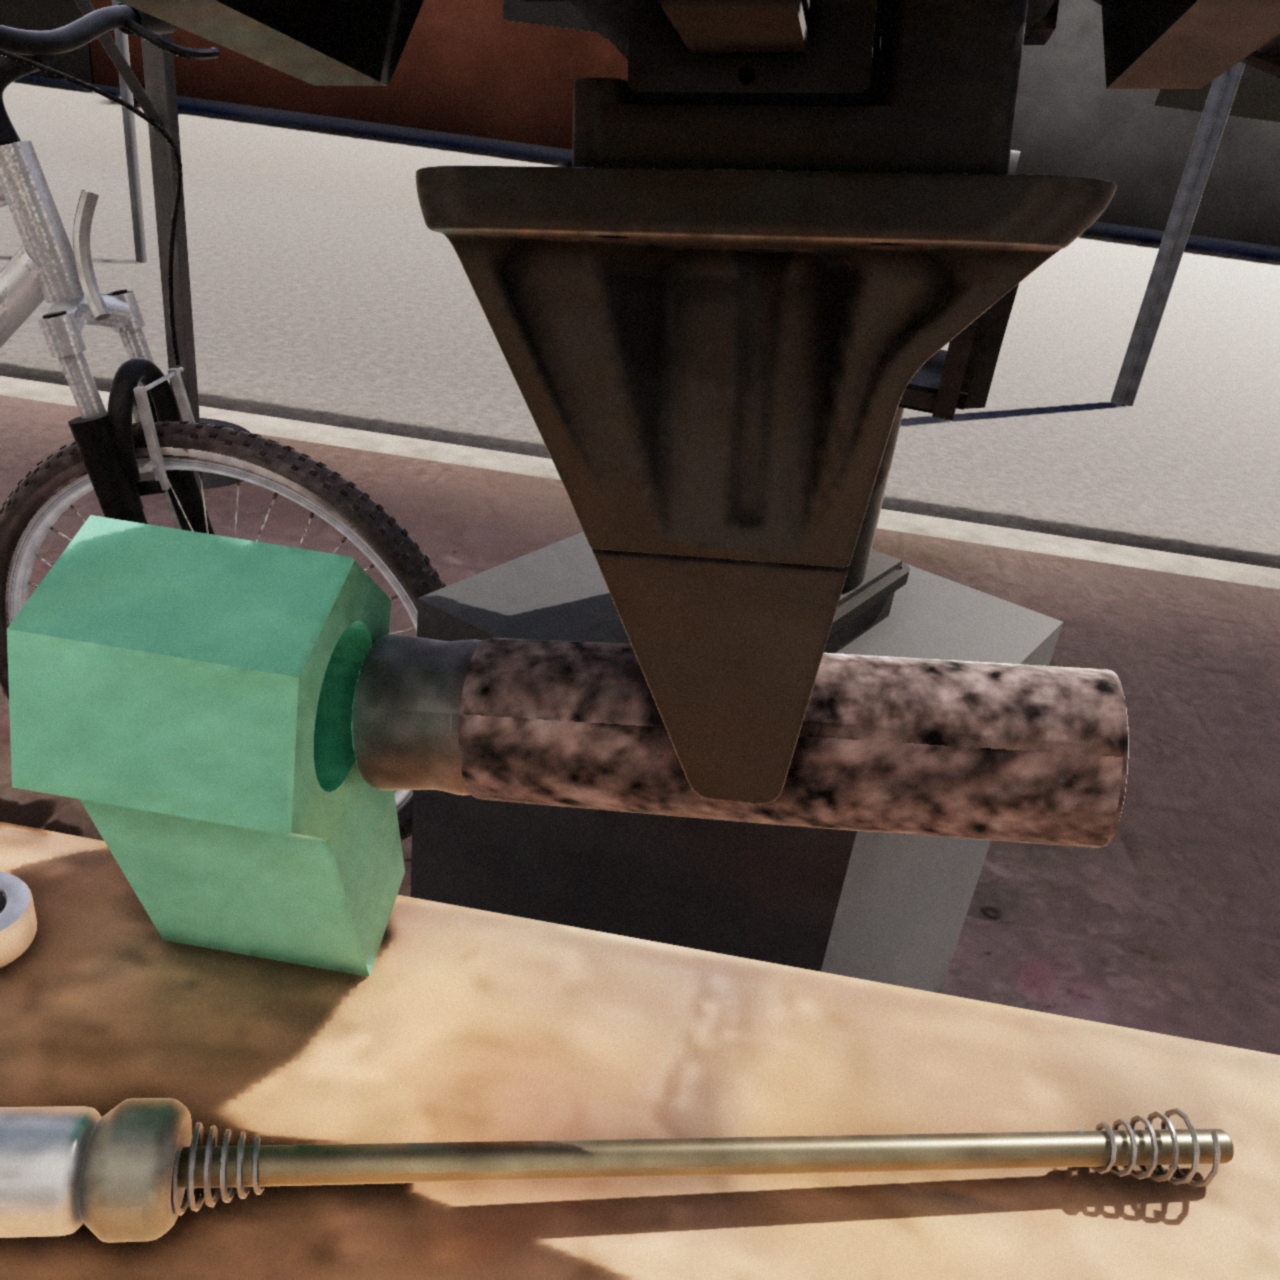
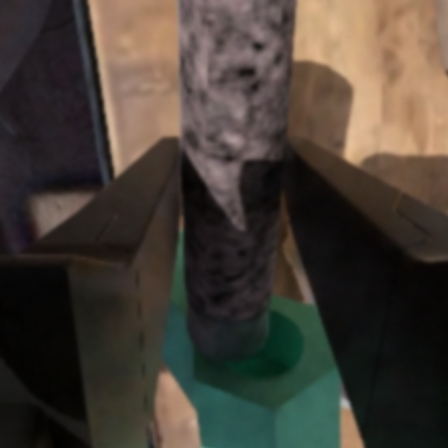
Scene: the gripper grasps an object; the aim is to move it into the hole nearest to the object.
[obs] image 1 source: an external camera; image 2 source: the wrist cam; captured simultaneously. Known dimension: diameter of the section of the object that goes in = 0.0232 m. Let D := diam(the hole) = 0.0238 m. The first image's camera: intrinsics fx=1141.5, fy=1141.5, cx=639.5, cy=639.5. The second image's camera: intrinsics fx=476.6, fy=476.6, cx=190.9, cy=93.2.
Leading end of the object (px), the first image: (379,710)
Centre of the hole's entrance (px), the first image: (345,706)
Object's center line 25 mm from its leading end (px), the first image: (546,723)
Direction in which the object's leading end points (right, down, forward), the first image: [-0.98, -0.06, 0.17]
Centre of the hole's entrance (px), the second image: (259,340)
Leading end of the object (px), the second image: (227,326)
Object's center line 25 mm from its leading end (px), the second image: (228,256)
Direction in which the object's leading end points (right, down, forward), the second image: [0.01, 0.91, 0.41]
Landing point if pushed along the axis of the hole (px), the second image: (227,333)
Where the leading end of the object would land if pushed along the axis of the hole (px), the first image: (363,708)
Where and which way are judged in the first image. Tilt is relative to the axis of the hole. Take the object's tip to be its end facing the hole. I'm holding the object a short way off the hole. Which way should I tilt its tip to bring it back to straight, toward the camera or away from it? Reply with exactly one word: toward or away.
toward
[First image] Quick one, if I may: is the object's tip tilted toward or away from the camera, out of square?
Away
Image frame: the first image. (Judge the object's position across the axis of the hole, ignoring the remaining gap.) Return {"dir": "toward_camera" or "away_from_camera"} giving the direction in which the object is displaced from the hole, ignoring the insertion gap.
{"dir": "away_from_camera"}
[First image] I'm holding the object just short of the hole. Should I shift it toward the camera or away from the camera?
I should shift it toward the camera.
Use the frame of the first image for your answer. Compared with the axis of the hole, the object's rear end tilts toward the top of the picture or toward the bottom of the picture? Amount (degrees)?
5° up
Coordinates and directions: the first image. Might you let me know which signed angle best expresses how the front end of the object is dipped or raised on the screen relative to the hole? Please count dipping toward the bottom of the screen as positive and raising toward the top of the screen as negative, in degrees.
+5°
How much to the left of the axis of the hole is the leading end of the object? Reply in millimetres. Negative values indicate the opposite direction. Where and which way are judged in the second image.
8.4
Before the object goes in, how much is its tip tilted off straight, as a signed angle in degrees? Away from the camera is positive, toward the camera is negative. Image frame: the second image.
+7°
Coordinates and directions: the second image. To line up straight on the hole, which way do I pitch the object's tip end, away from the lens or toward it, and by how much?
Toward the lens, 7°
